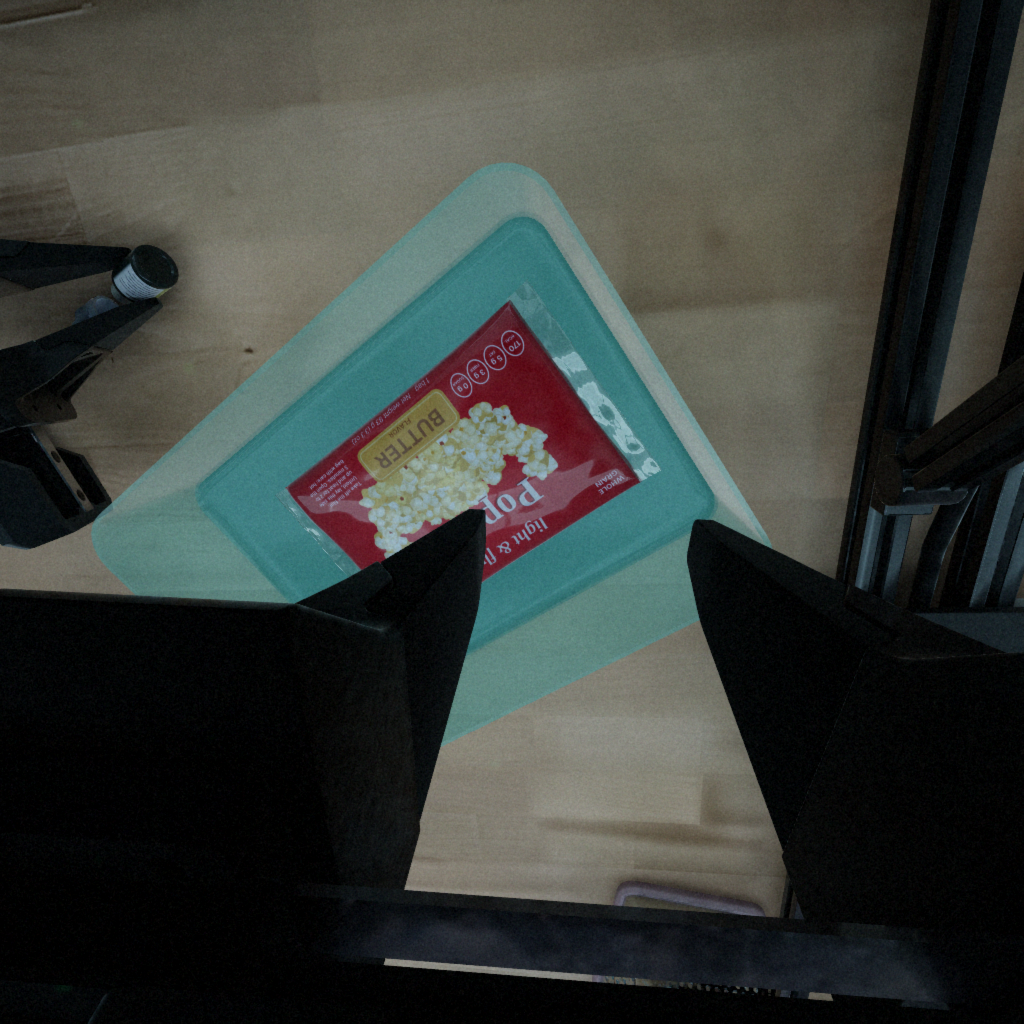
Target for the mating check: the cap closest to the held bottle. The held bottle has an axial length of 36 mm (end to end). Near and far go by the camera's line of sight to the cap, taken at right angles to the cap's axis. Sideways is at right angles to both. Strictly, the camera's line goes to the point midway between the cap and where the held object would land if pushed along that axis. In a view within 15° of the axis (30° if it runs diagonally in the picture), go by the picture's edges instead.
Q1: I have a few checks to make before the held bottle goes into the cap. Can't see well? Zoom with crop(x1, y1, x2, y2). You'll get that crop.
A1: crop(50, 260, 200, 410)
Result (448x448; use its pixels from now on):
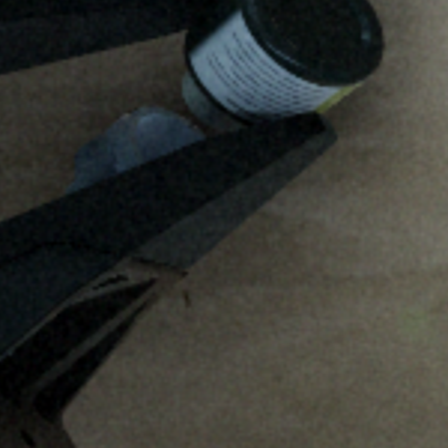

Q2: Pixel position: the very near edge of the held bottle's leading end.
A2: [193, 113]

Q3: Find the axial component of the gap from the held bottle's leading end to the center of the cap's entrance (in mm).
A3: 12 mm

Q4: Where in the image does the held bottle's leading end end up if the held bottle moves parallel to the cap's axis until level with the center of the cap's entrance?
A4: [164, 125]

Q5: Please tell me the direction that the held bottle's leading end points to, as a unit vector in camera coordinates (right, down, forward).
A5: [-0.82, 0.11, 0.56]

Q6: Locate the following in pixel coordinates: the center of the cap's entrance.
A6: [180, 158]

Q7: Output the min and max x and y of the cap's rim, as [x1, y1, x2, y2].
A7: [136, 114, 223, 202]

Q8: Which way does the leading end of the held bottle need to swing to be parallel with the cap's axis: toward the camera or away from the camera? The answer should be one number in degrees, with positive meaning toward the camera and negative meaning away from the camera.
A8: 22

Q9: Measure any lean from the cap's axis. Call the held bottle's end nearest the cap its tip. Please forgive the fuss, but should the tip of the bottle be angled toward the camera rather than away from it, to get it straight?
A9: Yes

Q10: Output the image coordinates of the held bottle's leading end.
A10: [221, 99]

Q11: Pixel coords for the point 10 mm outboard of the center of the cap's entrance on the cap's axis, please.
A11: [227, 137]

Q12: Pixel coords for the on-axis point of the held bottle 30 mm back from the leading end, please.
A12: [302, 31]

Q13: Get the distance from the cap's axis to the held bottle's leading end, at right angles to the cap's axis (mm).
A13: 5 mm
